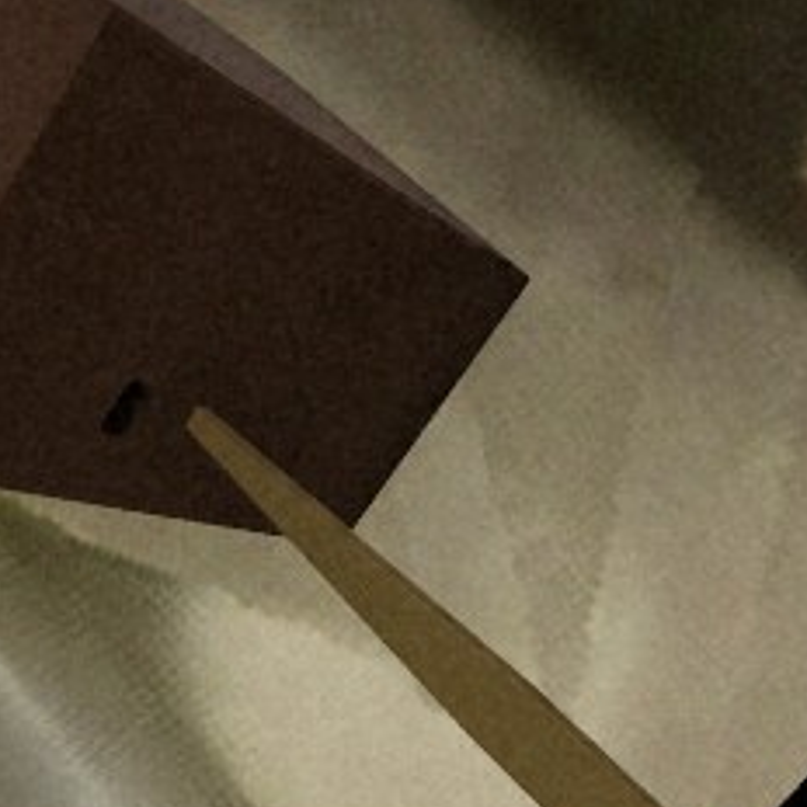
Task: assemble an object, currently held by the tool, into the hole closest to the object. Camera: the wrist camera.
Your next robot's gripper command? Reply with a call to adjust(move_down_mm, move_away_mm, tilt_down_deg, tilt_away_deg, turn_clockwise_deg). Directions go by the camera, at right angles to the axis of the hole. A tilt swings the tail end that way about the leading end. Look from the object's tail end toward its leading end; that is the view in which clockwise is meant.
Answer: adjust(4.0, 3.1, 0, -1, 2)
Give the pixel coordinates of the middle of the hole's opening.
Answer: (126, 408)
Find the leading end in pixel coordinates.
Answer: (196, 417)
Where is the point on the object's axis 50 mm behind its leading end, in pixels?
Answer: (565, 772)
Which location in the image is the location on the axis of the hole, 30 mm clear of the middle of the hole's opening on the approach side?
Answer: (329, 602)
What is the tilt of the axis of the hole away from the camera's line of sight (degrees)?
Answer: 54°
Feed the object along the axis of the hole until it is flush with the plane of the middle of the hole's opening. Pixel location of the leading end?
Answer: (141, 365)
